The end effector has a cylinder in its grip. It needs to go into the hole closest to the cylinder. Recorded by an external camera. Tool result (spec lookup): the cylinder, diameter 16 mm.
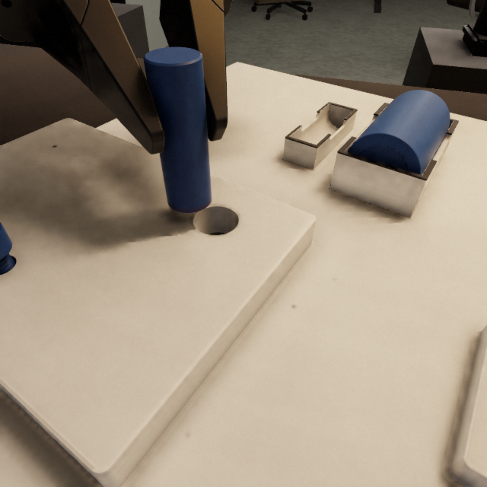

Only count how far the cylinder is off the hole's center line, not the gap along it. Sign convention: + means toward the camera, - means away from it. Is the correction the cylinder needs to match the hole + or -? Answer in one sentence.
The correction is +.

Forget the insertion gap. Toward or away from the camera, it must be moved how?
Toward the camera

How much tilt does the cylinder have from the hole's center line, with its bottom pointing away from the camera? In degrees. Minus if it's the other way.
-1

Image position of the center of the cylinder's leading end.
[189, 200]

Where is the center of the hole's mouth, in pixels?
[216, 219]

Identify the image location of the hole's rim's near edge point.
[217, 234]

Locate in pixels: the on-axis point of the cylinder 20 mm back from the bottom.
[184, 150]

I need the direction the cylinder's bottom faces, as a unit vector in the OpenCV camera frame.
[0.00, 0.73, 0.68]

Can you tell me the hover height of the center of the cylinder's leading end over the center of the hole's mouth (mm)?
7.8 mm

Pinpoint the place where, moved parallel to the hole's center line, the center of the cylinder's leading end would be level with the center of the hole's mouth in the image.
[191, 217]
